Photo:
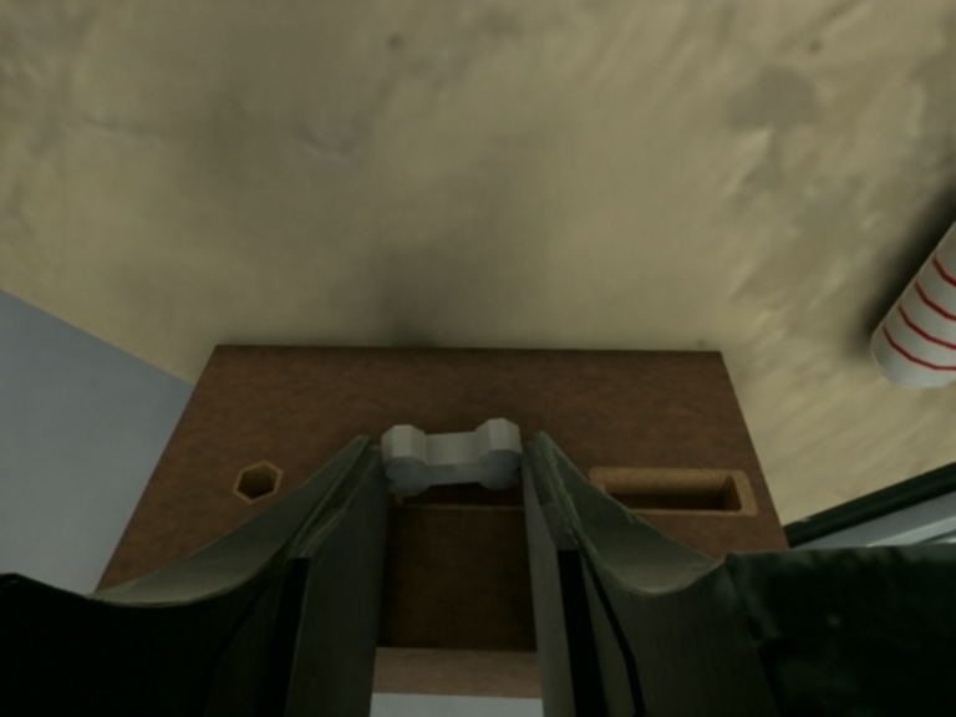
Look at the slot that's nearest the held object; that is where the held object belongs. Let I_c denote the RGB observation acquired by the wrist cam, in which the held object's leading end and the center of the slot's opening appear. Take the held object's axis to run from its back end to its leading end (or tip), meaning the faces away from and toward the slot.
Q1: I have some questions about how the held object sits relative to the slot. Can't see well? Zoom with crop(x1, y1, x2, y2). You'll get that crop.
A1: crop(330, 340, 580, 590)
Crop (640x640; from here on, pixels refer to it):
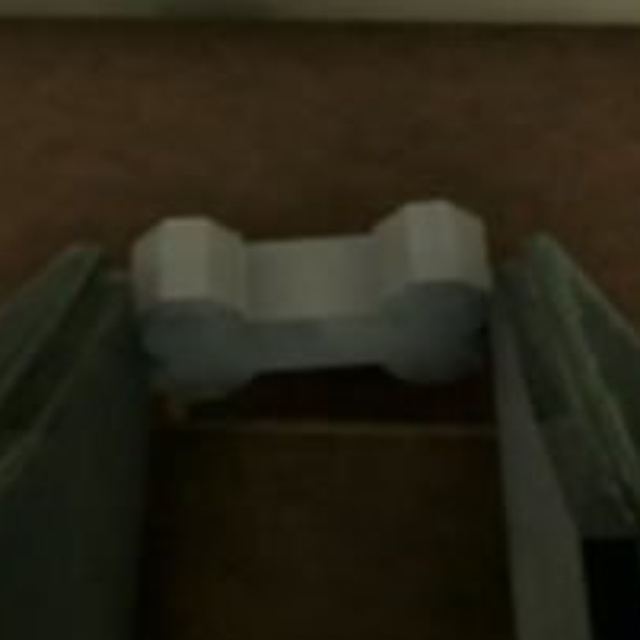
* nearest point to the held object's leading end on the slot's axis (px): (335, 344)
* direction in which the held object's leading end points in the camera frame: [0.02, 0.66, 0.75]
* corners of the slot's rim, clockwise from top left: (179, 324), (501, 331), (503, 426), (165, 418)
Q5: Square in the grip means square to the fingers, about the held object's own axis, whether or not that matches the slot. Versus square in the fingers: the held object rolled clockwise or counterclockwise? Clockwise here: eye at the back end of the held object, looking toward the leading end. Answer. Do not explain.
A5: counterclockwise
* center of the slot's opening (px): (337, 374)
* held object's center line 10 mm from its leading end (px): (312, 294)
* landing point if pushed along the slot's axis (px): (319, 379)
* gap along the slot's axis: 5.2 mm
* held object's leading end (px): (317, 350)
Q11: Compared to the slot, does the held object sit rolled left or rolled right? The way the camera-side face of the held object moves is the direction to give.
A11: right
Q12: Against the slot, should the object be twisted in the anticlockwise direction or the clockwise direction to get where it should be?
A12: clockwise
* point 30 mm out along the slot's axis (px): (323, 179)
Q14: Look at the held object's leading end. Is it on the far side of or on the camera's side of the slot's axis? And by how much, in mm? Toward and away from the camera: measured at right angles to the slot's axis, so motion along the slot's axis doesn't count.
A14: 0.5 mm to the camera's side
